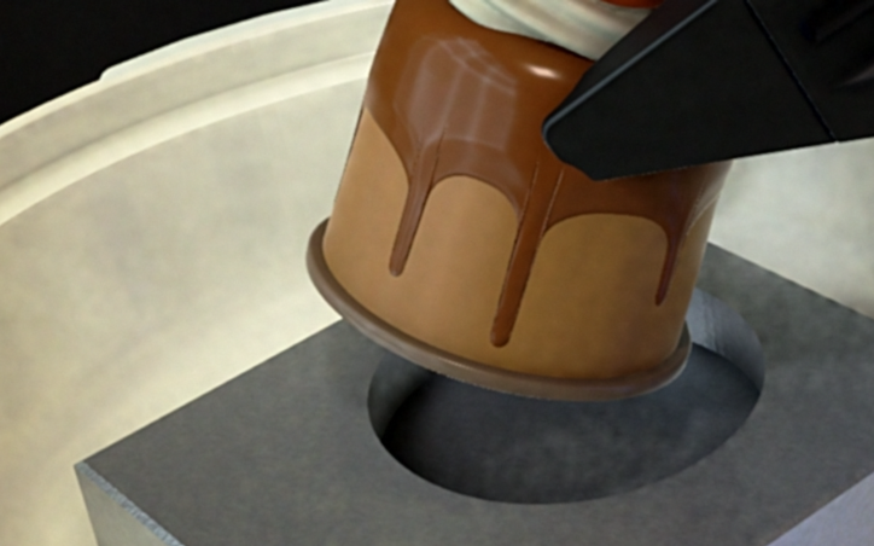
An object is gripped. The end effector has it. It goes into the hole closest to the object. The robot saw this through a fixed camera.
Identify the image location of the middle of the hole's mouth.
x=563, y=377

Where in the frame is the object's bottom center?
x=496, y=304

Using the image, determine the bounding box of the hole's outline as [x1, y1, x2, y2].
[368, 270, 765, 503]

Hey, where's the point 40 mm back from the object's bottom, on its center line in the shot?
x=562, y=70

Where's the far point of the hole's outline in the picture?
x=545, y=272

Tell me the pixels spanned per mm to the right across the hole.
6.2

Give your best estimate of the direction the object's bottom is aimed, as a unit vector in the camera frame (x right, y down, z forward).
[-0.24, 0.88, 0.41]

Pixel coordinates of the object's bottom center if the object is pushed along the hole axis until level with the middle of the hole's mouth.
x=507, y=377

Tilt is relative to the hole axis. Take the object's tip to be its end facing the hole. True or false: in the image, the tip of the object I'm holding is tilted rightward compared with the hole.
False

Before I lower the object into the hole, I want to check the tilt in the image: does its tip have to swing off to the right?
Yes

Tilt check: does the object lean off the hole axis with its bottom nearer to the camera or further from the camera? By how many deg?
Nearer, 6.7 degrees

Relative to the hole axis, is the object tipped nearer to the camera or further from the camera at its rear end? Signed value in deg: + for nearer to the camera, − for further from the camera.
-6.7

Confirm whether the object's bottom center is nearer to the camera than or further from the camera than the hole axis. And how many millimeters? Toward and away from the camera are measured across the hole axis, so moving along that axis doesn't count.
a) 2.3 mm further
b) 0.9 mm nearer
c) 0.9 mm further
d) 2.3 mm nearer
a

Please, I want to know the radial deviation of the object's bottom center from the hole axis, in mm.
9.2 mm
